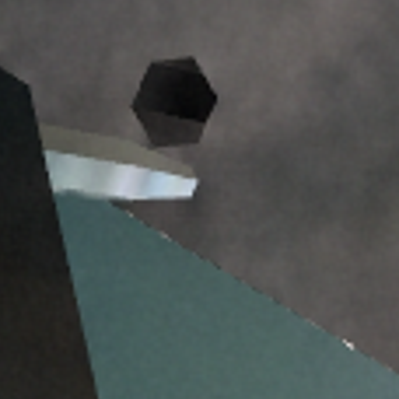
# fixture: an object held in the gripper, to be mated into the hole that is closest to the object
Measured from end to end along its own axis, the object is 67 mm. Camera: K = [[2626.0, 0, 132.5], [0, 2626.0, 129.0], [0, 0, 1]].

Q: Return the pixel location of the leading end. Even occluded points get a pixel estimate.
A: (183, 182)
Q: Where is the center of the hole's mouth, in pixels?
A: (173, 102)
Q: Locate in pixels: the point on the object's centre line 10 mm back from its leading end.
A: (98, 167)
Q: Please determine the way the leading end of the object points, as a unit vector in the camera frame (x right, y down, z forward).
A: [0.57, 0.12, 0.81]
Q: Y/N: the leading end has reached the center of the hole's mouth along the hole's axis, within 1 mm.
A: No
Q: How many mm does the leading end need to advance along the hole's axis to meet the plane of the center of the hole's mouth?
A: 5.7 mm
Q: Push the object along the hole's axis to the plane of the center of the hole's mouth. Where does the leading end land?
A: (229, 191)
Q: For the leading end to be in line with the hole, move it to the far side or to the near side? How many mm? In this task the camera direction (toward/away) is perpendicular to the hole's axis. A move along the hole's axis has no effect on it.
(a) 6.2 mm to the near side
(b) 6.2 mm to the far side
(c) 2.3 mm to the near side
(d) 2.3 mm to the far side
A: b
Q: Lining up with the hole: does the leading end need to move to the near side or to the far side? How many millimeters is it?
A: Far side, 6.2 mm
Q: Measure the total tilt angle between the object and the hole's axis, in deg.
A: 0.4 degrees
